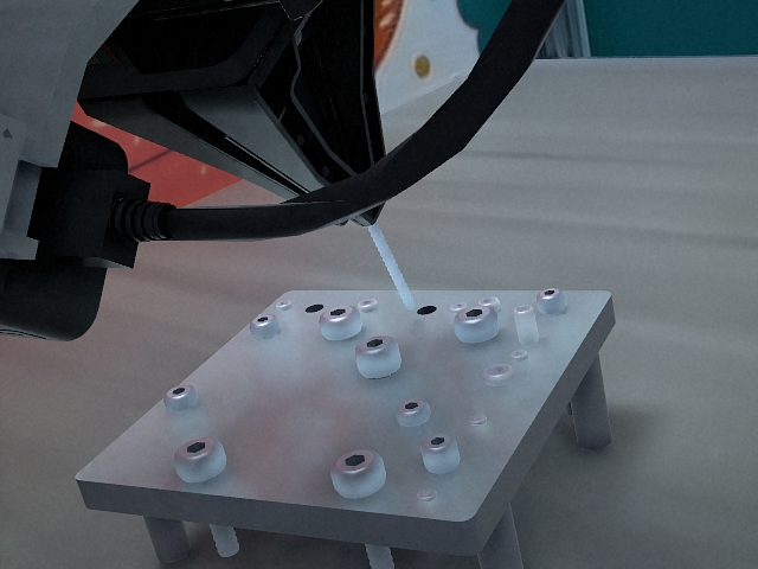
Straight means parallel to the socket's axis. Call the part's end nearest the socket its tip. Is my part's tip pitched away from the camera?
Yes.
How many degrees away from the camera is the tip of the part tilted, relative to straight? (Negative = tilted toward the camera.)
15°
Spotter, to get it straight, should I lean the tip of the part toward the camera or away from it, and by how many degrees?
Toward the camera, 15°
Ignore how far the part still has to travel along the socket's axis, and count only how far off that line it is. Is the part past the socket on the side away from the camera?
No
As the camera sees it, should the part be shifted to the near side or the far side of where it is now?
the far side
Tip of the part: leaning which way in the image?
Right
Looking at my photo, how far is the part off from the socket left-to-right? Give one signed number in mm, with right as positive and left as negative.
-4.2 mm
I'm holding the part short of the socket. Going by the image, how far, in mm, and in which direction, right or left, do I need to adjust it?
4.2 mm, right
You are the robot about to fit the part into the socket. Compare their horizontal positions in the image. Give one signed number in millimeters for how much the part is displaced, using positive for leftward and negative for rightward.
+4.2 mm
